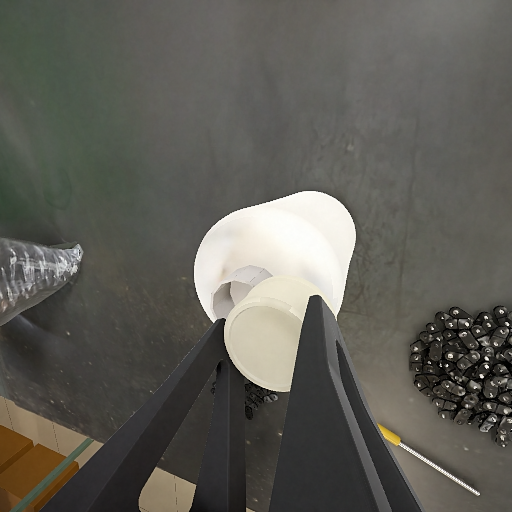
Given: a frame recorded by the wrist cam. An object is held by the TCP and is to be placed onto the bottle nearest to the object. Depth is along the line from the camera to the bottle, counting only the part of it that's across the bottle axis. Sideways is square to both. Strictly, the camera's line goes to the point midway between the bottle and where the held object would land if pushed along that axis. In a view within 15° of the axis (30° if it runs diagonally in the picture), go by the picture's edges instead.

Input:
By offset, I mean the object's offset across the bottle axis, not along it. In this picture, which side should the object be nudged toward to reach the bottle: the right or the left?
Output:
It should be nudged toward the left.

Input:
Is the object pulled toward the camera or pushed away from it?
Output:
pulled

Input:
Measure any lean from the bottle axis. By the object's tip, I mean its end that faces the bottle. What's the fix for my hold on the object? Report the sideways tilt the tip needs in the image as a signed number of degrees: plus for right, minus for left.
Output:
-4°
